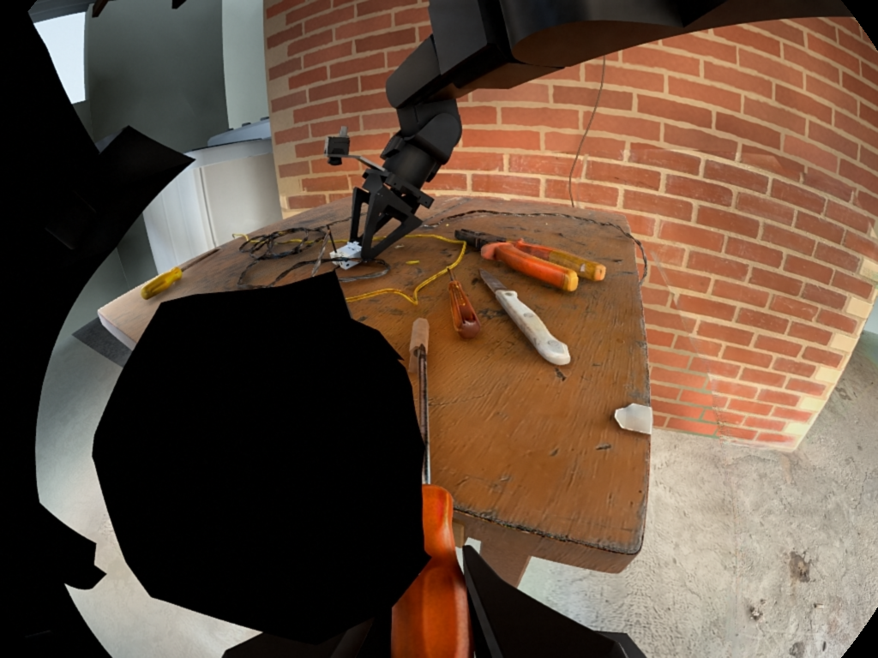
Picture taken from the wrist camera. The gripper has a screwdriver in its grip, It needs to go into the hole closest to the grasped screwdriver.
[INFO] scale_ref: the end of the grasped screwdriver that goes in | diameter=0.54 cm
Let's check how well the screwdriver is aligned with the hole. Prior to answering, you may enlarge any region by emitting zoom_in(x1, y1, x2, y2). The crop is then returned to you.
zoom_in(380, 300, 480, 400)
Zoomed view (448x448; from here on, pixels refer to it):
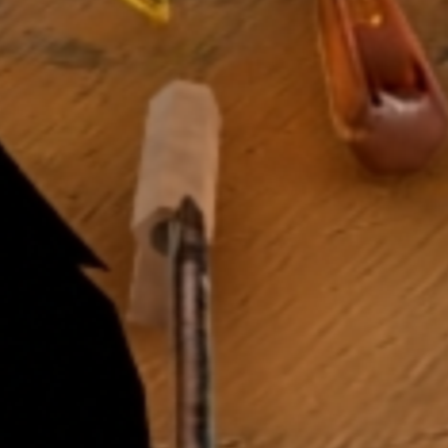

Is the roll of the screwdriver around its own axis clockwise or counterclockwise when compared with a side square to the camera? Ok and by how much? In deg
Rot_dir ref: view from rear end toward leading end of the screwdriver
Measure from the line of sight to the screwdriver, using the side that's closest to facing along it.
Can't tell exactly from this view: somewhere between 42° clockwise and 12° clockwise. A closer look or another angle would help.

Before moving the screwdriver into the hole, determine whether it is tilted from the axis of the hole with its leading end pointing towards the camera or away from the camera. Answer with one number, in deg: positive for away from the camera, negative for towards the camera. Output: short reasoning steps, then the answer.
If it were straight, the screwdriver would be seen about 34° from end-on
It's seen about 35° from end-on
Its rear end leans 35 - 34 = 1° away from the camera, so its leading end points towards the camera
Answer: -1

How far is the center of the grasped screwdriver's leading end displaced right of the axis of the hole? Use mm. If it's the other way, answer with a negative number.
1.6

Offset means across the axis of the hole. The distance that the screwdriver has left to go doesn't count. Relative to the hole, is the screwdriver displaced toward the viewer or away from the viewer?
Toward the viewer

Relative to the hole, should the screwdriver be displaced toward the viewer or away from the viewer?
Away from the viewer

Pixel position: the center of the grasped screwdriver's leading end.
(186, 196)

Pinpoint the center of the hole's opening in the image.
(171, 238)

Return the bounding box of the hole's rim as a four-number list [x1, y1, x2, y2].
[148, 219, 193, 256]

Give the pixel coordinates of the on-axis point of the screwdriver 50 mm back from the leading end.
(192, 446)

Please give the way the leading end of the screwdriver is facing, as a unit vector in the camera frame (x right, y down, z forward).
[-0.05, -0.53, 0.84]

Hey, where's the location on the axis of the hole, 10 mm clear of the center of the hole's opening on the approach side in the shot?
(166, 279)

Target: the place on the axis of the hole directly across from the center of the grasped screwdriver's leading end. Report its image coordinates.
(169, 251)

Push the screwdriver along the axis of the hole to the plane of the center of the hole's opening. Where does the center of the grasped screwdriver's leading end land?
(188, 183)
